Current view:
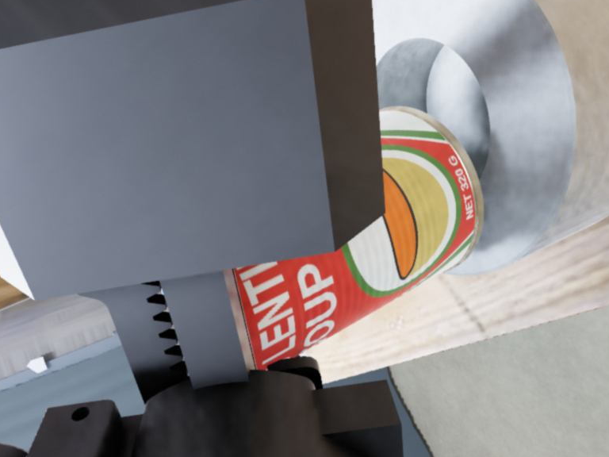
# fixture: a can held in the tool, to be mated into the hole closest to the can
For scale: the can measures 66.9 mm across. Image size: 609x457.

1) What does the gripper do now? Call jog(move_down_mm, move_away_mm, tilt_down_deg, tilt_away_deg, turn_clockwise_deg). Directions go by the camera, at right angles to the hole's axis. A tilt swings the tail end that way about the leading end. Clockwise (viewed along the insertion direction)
jog(-22.9, 3.0, -4, 2, 0)

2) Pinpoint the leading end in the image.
(409, 191)

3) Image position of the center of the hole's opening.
(419, 127)

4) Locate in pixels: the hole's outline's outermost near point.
(485, 99)

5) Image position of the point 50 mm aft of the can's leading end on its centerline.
(307, 239)

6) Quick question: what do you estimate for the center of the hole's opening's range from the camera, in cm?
23.0 cm

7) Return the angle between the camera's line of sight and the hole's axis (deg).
48°

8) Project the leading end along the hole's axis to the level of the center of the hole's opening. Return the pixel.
(442, 179)

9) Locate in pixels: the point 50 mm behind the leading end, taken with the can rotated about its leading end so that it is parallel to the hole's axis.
(302, 231)

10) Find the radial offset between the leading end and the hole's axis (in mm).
23.1 mm
